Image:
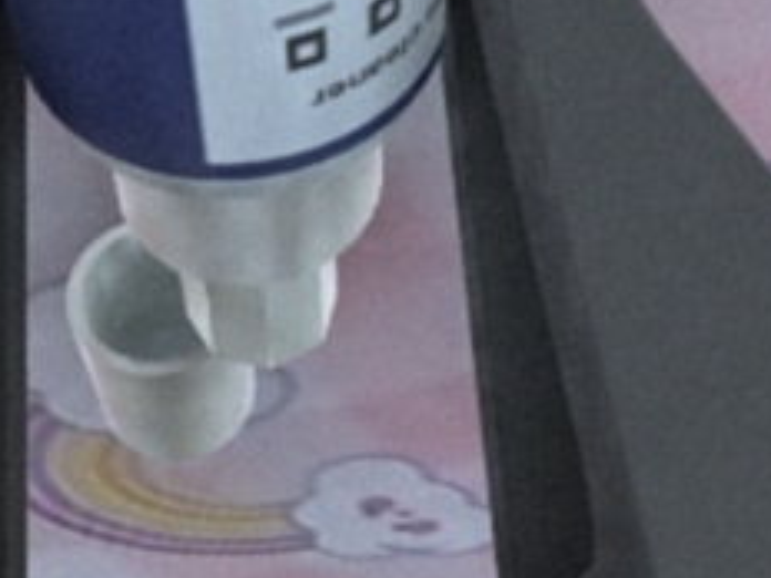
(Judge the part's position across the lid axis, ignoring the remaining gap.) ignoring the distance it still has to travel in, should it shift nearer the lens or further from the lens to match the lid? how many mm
further from the lens, 9.2 mm
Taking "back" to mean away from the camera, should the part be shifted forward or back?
back
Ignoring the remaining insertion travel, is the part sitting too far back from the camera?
No.
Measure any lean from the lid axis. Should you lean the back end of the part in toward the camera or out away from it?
toward
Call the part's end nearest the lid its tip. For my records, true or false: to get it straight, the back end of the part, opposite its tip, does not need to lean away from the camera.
True
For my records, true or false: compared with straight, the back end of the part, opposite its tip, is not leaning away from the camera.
False
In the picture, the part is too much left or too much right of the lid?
Too much right
